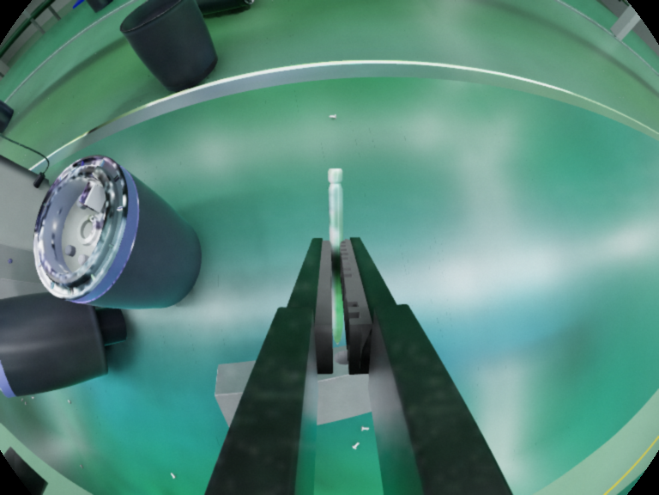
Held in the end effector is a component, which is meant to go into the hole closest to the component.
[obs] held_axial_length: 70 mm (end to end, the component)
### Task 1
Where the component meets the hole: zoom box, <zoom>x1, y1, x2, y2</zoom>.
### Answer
<zoom>290, 270, 390, 370</zoom>
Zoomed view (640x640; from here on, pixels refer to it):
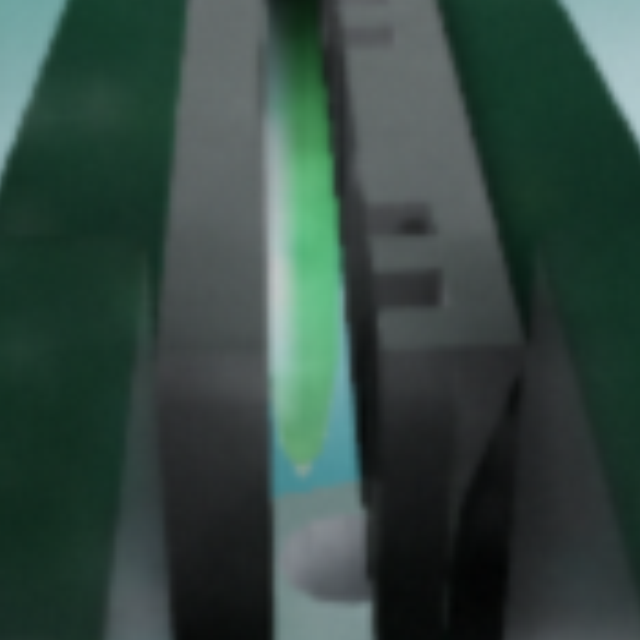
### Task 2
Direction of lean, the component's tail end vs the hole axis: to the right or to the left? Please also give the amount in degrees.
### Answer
1° right
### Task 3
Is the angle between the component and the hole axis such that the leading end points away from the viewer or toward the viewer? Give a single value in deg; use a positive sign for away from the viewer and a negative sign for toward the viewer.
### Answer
0
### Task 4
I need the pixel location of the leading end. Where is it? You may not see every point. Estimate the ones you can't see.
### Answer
(302, 479)
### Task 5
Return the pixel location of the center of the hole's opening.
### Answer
(350, 558)
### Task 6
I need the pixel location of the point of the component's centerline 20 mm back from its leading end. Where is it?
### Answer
(300, 216)
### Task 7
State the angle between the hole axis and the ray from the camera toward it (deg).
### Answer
49
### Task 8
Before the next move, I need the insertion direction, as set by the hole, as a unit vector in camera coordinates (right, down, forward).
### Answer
[0.04, 0.96, 0.29]
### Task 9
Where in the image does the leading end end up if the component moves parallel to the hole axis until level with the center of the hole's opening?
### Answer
(304, 543)
